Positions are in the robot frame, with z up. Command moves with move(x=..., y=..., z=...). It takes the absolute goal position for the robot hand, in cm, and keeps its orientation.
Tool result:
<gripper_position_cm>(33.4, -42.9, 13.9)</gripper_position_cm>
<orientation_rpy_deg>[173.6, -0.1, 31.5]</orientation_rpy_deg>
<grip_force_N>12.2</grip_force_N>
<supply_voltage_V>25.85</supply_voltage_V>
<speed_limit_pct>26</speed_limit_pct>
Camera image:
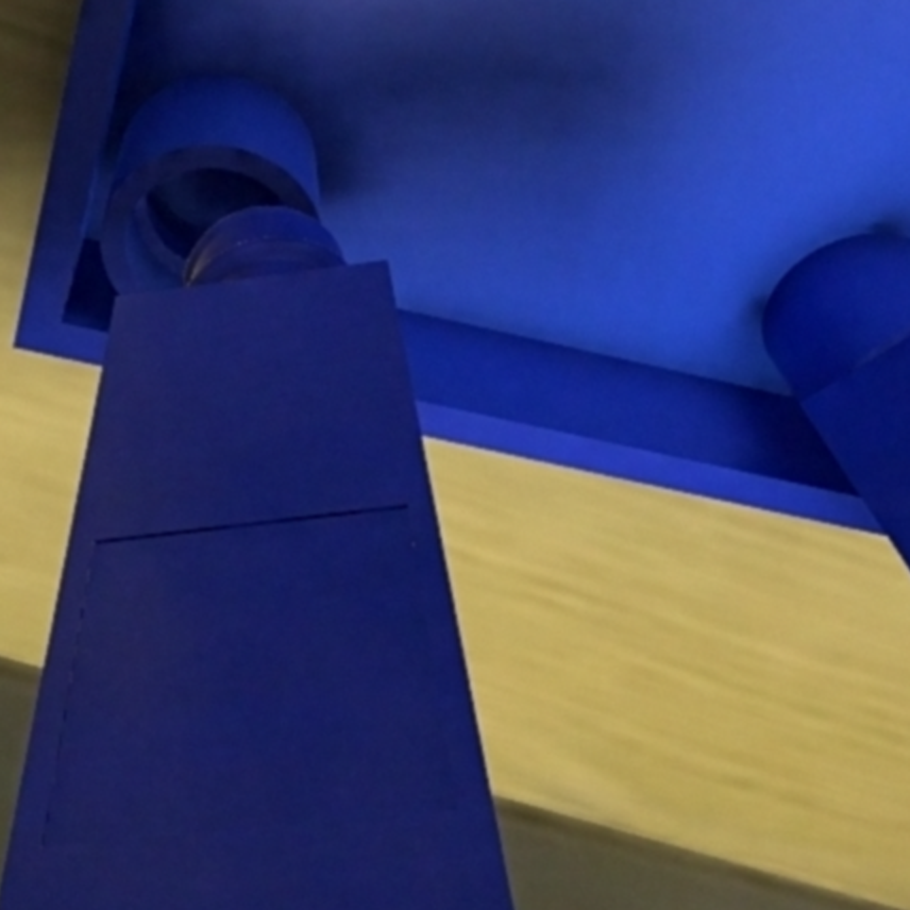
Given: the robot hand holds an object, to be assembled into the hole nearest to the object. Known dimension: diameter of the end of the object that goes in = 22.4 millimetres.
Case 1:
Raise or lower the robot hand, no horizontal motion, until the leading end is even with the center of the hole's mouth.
move(x=33.4, y=-42.9, z=12.7)
